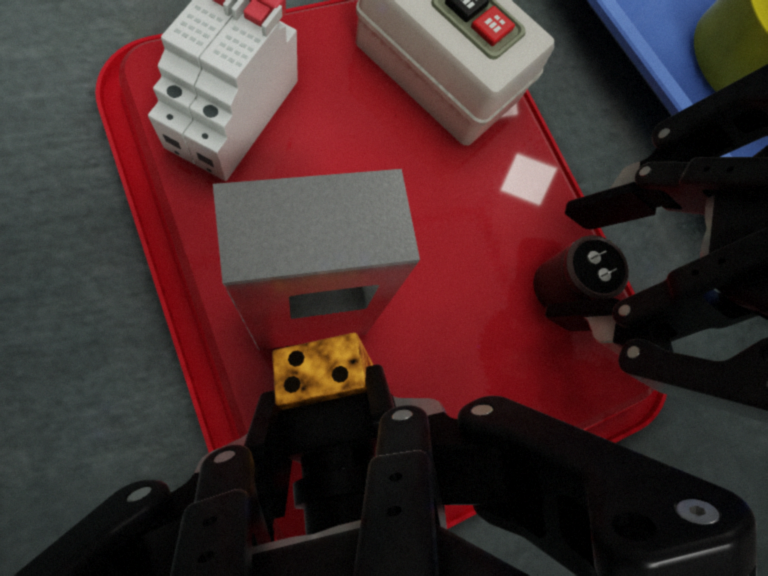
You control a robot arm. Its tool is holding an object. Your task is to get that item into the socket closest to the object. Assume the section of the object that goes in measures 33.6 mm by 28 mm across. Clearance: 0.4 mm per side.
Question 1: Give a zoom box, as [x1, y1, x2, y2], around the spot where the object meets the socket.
[200, 176, 600, 576]
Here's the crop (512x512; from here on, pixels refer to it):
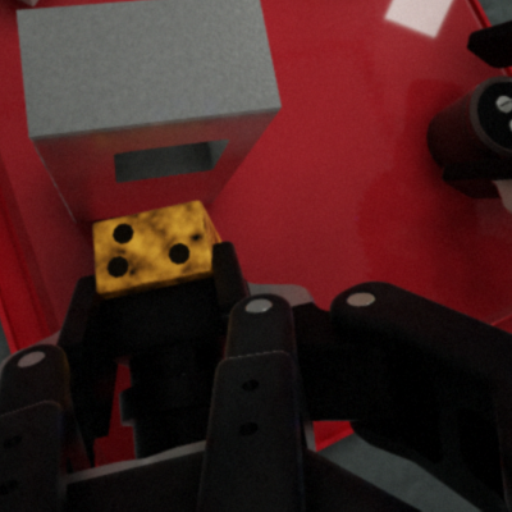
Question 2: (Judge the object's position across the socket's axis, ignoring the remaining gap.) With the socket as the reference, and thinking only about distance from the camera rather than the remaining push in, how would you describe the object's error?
Further from the camera than the target
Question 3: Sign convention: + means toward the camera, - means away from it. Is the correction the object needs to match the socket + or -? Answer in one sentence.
The correction is +.
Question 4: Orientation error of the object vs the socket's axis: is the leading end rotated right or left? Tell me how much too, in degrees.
right, 1 degree
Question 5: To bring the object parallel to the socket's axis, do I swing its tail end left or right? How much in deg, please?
right, 1 degree
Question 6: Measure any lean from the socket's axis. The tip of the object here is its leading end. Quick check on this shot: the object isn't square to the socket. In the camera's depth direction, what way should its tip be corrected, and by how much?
Toward the camera, 14°
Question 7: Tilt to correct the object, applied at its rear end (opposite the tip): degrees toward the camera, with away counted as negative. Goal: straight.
-14°
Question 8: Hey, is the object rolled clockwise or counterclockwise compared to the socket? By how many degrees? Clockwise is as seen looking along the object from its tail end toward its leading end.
counterclockwise, 15 degrees
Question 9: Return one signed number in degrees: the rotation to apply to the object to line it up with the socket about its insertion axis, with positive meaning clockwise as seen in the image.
15
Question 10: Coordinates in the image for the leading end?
(161, 231)
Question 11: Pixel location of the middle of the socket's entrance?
(168, 162)
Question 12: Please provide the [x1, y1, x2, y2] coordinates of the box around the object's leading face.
[90, 197, 222, 259]
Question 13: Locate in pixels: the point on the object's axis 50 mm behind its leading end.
(186, 432)
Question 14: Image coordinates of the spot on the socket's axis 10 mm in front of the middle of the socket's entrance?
(174, 198)
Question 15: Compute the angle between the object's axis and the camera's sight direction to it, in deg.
69 degrees
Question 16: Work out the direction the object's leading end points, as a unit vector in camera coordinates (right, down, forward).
[-0.17, -0.87, 0.47]
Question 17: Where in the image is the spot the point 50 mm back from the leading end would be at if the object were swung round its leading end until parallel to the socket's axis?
(190, 428)
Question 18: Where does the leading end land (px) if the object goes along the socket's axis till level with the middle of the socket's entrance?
(152, 169)
